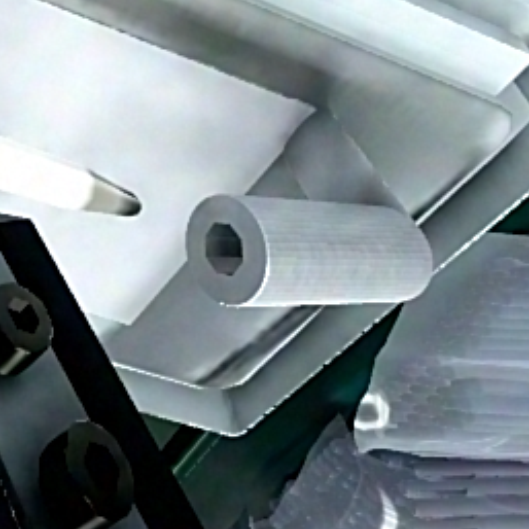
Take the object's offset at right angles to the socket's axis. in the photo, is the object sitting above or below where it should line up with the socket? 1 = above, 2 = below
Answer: 1
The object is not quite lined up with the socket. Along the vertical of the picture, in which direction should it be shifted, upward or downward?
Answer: Downward
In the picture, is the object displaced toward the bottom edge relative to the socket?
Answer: No
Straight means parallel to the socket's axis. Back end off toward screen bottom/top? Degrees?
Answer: Toward screen top, 10.2°
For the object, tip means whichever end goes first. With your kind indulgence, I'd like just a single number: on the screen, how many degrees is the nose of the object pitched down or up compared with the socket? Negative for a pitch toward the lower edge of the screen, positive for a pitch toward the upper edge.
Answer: -10.2°
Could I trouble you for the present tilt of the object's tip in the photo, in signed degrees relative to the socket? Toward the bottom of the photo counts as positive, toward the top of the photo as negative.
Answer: +10.2°
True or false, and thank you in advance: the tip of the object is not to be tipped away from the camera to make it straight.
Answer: True
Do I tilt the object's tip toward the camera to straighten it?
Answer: Yes.
